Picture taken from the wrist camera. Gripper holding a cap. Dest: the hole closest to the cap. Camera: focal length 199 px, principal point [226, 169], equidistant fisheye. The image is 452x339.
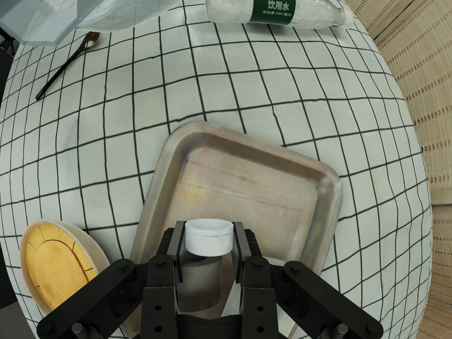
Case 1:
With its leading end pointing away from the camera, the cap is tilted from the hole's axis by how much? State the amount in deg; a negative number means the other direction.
6.4
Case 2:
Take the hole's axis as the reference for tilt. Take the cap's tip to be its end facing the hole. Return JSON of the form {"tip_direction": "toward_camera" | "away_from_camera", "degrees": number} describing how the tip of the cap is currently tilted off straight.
{"tip_direction": "away_from_camera", "degrees": 6.4}
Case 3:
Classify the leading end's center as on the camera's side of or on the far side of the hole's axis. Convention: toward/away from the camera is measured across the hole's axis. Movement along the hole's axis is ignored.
camera's side
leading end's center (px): [209, 248]
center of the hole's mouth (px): [186, 254]
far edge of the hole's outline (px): [187, 249]
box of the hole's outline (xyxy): [163, 249, 209, 262]
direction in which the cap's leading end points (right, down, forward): [-0.03, 1.00, -0.03]
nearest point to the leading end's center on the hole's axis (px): [186, 244]
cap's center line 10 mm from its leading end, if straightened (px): [209, 233]
